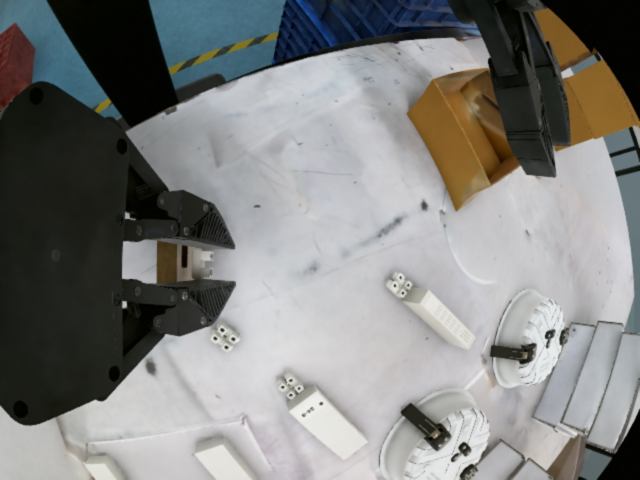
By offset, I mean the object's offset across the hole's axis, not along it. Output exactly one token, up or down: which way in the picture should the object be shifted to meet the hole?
up
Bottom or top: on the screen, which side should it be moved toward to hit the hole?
top
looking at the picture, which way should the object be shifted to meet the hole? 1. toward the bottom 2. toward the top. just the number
2
